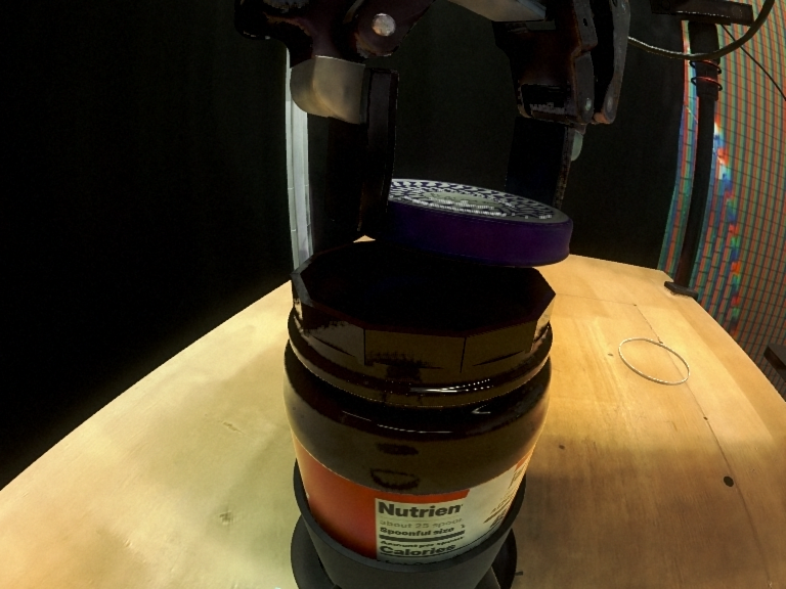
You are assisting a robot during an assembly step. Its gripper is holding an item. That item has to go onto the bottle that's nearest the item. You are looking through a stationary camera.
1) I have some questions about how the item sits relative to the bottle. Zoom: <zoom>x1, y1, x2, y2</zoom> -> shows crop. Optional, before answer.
<zoom>130, 80, 580, 530</zoom>
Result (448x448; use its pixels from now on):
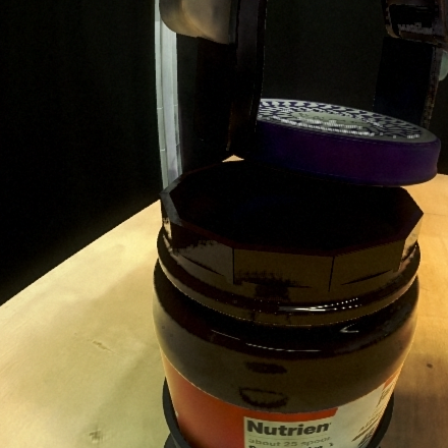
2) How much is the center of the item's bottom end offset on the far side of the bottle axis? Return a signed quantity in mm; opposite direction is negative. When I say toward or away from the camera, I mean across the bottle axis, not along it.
27.7
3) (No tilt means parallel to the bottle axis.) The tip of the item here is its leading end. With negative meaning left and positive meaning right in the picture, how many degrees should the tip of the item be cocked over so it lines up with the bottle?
4°
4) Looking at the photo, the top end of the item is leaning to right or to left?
right
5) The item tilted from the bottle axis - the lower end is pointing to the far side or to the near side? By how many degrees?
1° to the far side
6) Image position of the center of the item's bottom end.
(326, 146)
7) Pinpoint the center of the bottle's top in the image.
(292, 189)
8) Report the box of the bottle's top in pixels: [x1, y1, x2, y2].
[161, 157, 423, 254]
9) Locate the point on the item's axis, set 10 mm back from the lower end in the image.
(331, 113)
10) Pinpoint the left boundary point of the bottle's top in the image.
(169, 181)
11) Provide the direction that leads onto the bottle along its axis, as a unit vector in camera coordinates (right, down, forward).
[-0.02, 0.92, 0.40]
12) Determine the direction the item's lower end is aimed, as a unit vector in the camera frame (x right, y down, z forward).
[-0.10, 0.90, 0.43]
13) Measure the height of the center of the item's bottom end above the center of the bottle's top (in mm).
5.1
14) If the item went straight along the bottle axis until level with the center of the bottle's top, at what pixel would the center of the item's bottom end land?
(325, 162)
